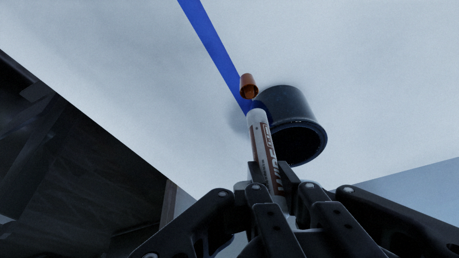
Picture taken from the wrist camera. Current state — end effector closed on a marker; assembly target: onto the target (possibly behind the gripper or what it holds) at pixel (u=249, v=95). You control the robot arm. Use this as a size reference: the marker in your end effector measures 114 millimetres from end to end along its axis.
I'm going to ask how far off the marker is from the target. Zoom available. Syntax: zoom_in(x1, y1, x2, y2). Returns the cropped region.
zoom_in(200, 80, 300, 180)
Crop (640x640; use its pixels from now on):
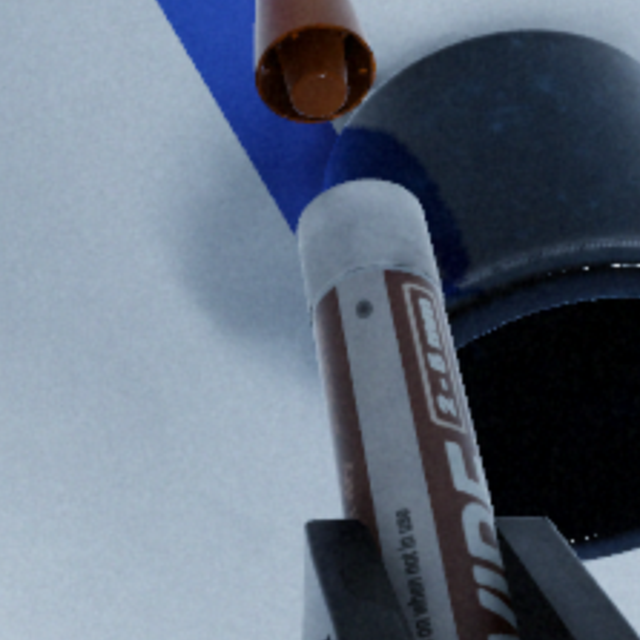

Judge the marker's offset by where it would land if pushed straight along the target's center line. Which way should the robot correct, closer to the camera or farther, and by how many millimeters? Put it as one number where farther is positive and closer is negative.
-3.9 mm

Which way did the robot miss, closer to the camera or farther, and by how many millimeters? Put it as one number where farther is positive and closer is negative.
+3.9 mm

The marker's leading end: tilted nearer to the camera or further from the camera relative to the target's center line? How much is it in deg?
nearer, 2°

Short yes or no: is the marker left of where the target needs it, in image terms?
No
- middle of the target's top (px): [319, 97]
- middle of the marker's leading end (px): [360, 225]
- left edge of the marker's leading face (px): [297, 237]
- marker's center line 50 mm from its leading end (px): [418, 523]
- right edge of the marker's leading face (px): [423, 212]
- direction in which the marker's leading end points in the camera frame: [-0.06, -0.74, 0.67]
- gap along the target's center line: 25.4 mm
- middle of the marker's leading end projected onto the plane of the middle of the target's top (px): [337, 114]
